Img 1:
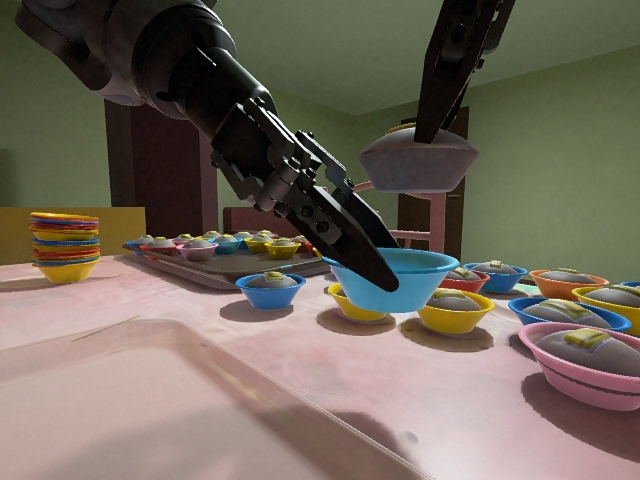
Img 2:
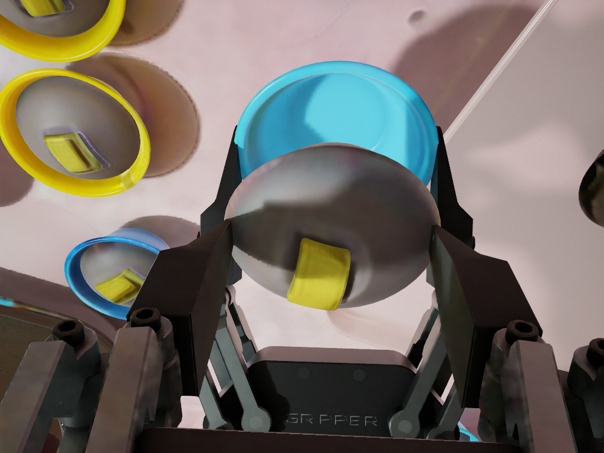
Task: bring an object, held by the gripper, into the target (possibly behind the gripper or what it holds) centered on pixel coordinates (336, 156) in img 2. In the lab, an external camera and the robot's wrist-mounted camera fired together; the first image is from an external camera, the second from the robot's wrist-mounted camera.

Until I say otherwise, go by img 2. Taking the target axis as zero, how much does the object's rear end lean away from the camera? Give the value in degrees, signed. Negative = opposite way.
0
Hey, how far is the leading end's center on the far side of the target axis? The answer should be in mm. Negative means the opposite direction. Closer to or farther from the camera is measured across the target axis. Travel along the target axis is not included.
-13.2
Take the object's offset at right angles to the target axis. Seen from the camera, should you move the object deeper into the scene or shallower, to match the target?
Deeper
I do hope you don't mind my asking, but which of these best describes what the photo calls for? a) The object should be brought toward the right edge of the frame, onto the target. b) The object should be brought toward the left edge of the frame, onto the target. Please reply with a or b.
a
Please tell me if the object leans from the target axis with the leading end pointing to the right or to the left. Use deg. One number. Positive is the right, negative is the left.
0
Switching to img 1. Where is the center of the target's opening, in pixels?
(387, 256)
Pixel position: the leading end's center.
(413, 191)
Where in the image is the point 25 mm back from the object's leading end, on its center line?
(415, 145)
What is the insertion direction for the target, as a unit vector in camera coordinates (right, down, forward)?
[-0.01, 0.99, 0.11]
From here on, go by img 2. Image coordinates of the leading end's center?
(333, 194)
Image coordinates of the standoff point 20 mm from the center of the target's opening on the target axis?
(335, 191)
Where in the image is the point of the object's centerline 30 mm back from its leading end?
(331, 265)
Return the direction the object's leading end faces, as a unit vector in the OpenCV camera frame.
[0.06, -0.69, 0.72]
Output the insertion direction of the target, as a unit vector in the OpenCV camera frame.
[0.05, -0.69, 0.72]
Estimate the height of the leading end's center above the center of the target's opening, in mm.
37.6 mm
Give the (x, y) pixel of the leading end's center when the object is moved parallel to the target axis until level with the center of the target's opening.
(334, 127)
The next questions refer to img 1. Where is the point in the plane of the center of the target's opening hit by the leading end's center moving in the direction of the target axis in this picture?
(411, 257)
